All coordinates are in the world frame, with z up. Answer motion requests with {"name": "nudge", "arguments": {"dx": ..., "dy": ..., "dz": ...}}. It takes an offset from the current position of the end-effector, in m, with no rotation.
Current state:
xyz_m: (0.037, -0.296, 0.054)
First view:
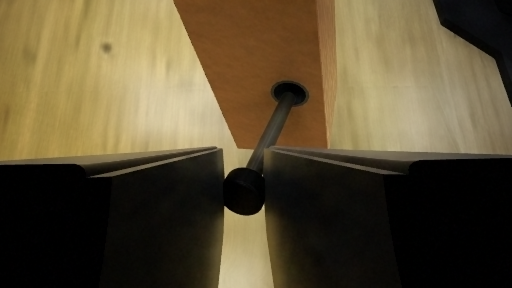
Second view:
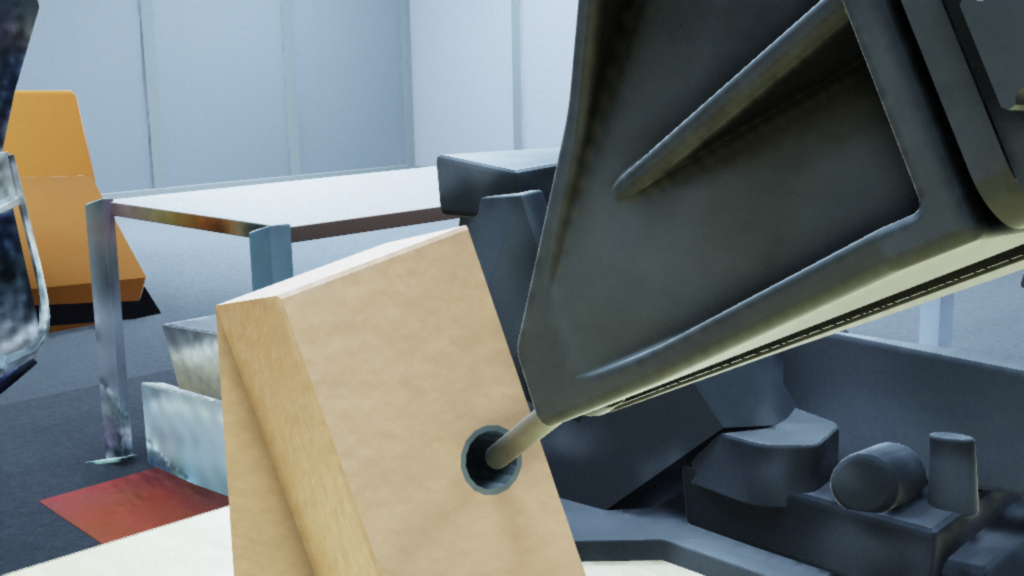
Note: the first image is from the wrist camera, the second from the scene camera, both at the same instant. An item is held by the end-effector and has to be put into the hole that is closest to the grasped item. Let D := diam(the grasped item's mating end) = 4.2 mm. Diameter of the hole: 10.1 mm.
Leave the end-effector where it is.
{"name": "nudge", "arguments": {"dx": 0.000, "dy": 0.000, "dz": 0.000}}
